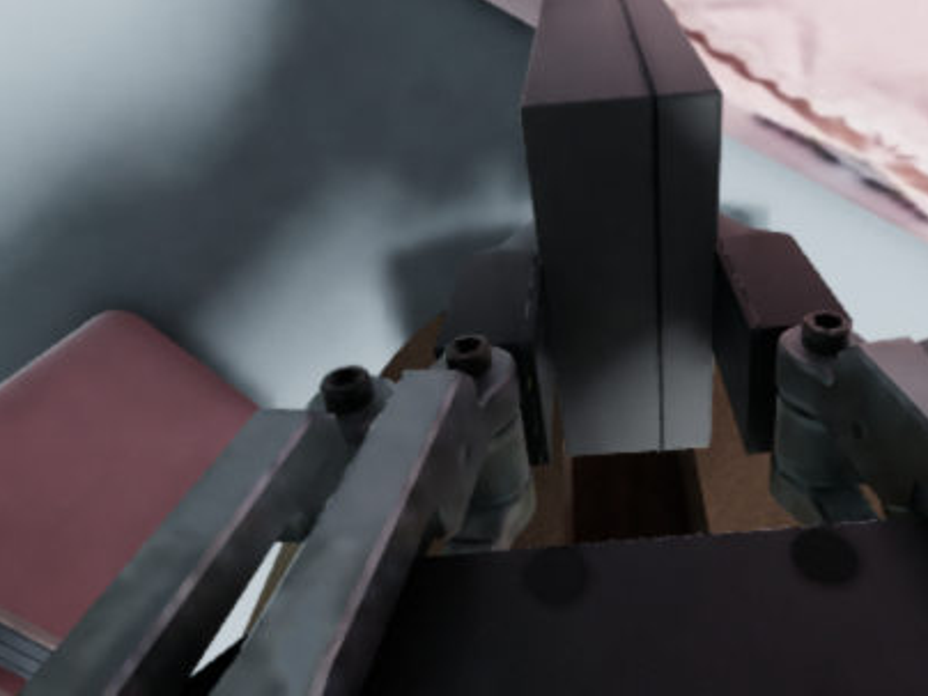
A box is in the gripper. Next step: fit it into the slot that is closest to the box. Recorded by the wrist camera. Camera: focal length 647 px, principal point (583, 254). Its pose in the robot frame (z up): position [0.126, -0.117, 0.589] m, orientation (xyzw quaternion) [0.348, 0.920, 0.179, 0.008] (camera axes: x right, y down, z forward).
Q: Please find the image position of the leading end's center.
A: (624, 324)
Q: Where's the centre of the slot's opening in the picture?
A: (626, 428)
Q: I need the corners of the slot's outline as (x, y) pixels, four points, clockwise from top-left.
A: (562, 311), (666, 304), (724, 610), (564, 619)
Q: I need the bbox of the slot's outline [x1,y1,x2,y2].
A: [562, 304, 724, 619]
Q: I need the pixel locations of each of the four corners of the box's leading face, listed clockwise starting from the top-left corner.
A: (568, 244), (662, 237), (711, 449), (565, 458)
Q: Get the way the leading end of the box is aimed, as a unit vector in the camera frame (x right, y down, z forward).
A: [0.08, 0.85, 0.53]
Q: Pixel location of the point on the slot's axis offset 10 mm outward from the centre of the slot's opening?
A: (625, 399)
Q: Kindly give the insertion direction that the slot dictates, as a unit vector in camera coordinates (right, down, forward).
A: [0.06, 0.79, 0.62]
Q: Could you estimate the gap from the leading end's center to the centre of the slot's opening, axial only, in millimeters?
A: 11.1 mm
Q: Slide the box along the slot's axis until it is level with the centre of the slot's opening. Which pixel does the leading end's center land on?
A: (625, 356)
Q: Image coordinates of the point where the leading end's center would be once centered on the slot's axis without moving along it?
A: (625, 396)
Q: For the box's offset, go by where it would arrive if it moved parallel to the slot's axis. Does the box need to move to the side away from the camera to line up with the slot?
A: No
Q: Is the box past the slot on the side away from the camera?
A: Yes
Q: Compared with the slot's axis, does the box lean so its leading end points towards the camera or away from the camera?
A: towards
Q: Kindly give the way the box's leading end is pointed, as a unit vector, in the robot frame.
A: [0.55, 0.81, -0.20]
